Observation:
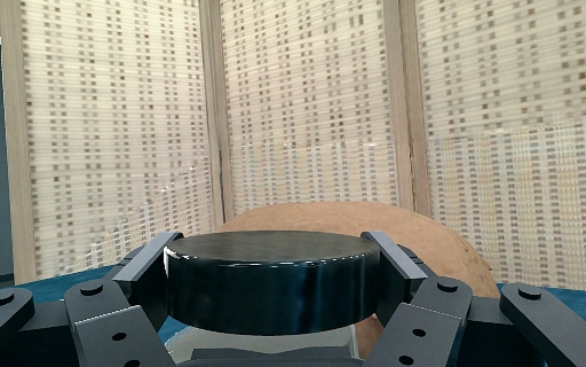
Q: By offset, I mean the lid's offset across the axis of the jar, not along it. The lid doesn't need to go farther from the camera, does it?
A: No, it doesn't.

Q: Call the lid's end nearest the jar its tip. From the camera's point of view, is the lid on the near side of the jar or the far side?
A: The far side.

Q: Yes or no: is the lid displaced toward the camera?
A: No

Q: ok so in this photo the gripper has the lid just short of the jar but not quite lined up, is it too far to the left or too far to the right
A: too far to the right

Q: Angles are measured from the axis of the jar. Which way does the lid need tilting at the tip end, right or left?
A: Right

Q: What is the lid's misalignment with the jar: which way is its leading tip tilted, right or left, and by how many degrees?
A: Left, 5 degrees
